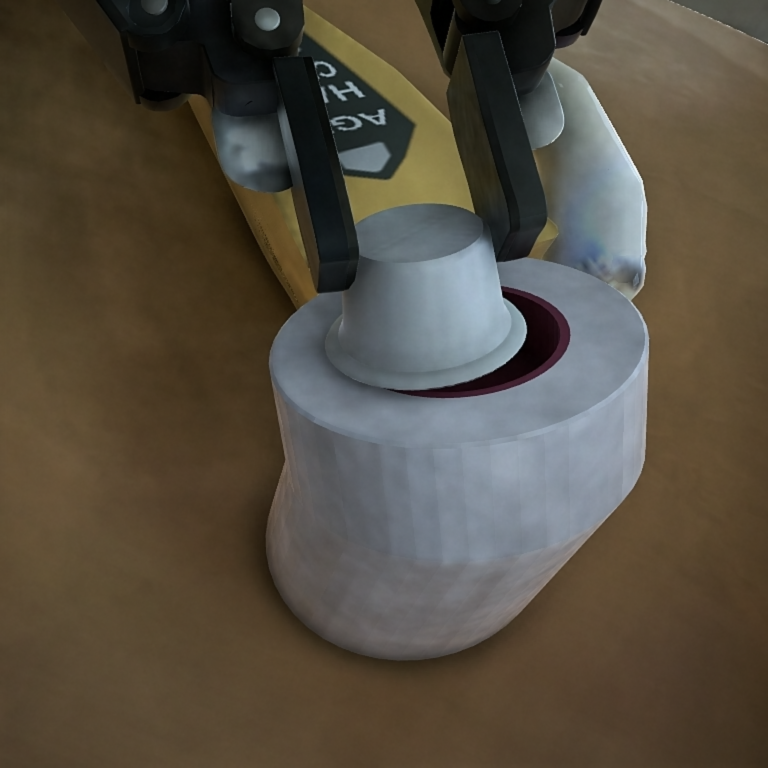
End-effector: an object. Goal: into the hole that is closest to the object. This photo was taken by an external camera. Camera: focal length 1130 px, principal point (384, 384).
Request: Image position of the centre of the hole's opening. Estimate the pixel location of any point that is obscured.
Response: (455, 336)
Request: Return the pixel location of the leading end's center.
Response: (425, 336)
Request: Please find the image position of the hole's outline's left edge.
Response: (352, 344)
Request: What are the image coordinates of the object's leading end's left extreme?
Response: (325, 346)
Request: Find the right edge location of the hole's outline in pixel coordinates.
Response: (559, 327)
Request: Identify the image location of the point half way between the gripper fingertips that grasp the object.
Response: (428, 258)
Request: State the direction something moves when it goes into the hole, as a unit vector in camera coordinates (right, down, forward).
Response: [0.10, 0.84, 0.53]
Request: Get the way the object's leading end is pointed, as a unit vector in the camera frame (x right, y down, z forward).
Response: [0.11, 0.84, 0.53]
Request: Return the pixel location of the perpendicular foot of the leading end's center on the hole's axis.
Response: (455, 332)
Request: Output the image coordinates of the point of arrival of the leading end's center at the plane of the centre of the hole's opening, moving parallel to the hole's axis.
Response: (425, 340)
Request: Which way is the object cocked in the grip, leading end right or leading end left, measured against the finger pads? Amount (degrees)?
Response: right, 1°
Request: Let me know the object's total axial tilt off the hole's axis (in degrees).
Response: 1°
